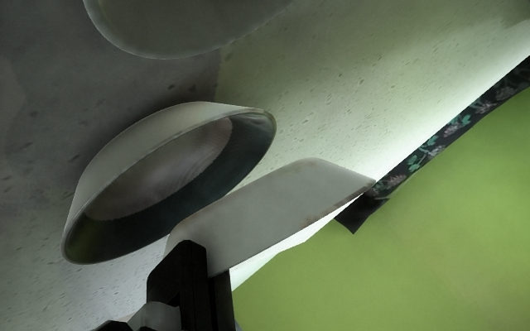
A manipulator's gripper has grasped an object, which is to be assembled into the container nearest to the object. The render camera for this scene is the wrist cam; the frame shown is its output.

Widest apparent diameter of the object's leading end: 158 px
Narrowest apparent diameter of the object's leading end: 5 px

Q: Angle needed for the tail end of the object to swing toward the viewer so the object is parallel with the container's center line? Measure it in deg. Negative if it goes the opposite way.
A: +13
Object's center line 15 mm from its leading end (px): [259, 226]
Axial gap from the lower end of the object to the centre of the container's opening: 14 mm
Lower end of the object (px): [240, 190]
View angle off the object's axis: 88°

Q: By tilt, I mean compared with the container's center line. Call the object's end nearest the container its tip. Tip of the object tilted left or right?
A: Right
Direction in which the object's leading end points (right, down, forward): [-0.47, -0.88, 0.05]
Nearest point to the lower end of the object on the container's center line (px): [197, 220]
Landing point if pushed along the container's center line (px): [219, 161]
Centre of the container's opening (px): [177, 191]
